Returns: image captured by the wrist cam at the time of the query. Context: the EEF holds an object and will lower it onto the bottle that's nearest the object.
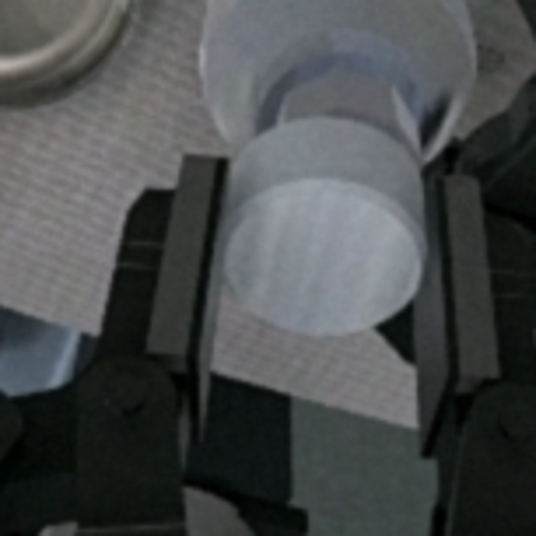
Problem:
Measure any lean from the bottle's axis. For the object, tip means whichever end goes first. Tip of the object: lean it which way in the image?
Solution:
Left
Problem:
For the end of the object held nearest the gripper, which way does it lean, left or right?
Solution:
left
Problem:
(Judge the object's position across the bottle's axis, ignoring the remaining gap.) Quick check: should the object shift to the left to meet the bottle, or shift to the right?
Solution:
It should shift to the right.
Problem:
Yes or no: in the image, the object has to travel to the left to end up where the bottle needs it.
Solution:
No
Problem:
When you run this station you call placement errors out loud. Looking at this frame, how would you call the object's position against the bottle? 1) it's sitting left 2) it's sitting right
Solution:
1
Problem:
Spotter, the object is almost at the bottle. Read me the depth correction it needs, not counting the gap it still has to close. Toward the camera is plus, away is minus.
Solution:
-2.5 mm
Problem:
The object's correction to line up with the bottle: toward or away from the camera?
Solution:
Away
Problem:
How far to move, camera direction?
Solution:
2.5 mm away from the camera.
